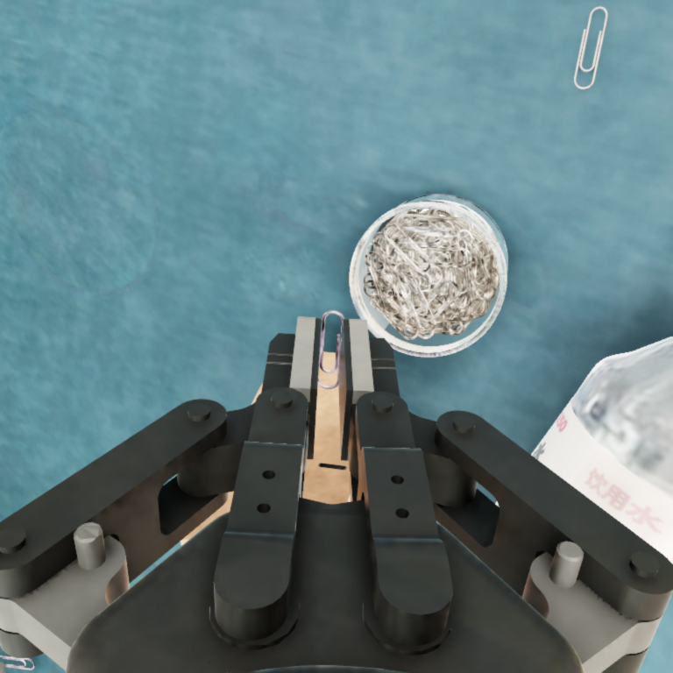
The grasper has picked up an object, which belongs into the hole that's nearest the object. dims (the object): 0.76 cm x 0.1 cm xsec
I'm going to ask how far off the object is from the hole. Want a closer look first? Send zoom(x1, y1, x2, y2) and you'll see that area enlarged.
zoom(210, 260, 440, 490)
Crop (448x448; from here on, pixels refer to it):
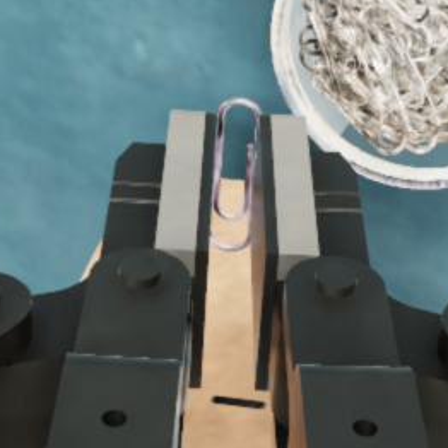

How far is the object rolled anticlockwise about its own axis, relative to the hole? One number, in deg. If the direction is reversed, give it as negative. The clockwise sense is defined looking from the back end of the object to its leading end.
5

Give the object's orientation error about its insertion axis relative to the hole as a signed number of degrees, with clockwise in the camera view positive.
-5°

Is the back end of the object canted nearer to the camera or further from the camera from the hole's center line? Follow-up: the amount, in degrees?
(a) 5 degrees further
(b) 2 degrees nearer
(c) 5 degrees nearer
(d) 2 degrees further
c

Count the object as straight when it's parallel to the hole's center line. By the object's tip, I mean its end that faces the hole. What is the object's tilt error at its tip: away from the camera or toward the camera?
The tip is off by 5° away from the camera.

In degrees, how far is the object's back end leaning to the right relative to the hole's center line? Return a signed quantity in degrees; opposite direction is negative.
6

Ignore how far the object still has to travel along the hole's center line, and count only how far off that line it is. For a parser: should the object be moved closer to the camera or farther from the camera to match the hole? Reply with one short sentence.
It should be moved closer to the camera.

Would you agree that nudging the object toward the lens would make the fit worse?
No

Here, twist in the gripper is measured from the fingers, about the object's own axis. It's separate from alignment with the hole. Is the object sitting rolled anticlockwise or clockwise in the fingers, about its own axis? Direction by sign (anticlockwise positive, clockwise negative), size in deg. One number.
-8

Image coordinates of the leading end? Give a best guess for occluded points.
[227, 250]

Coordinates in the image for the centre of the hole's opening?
[238, 402]

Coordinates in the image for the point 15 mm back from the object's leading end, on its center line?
[233, 174]

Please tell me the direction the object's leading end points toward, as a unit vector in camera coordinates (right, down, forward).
[-0.06, 0.79, 0.61]

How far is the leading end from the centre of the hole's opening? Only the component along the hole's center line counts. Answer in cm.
2.85 cm

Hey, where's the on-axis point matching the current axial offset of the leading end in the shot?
[229, 262]

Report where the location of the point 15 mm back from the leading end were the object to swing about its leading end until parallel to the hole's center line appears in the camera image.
[222, 169]

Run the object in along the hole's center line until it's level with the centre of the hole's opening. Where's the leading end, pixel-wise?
[236, 389]
